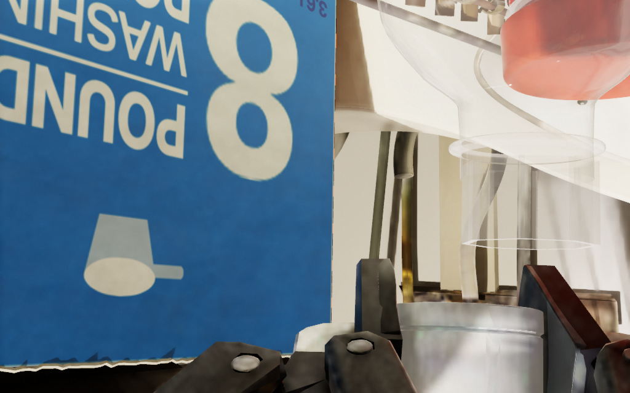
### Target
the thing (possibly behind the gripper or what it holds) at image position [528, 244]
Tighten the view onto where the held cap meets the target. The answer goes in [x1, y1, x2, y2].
[240, 3, 630, 393]
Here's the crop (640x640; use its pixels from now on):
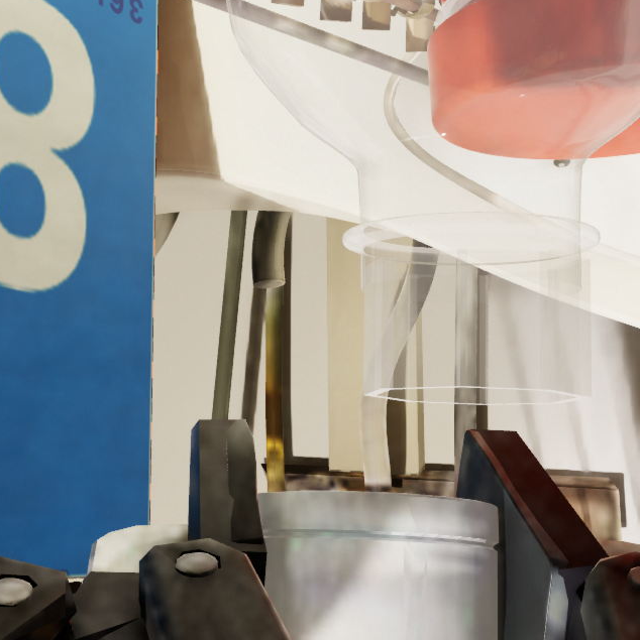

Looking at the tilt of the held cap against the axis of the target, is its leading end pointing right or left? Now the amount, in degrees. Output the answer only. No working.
Left, 1°

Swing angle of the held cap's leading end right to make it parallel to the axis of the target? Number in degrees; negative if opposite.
1

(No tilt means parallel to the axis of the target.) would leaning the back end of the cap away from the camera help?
yes

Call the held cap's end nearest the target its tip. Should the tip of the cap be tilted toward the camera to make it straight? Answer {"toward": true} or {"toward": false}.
{"toward": true}

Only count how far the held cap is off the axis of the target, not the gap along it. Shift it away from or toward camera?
Toward
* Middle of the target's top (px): (472,396)
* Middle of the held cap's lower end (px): (367,502)
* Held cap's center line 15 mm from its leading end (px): (367,627)
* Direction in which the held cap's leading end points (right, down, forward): [0.05, -0.97, 0.22]
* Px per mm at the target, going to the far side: 0.8
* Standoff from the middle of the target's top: 13.2 mm
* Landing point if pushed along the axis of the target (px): (368,396)
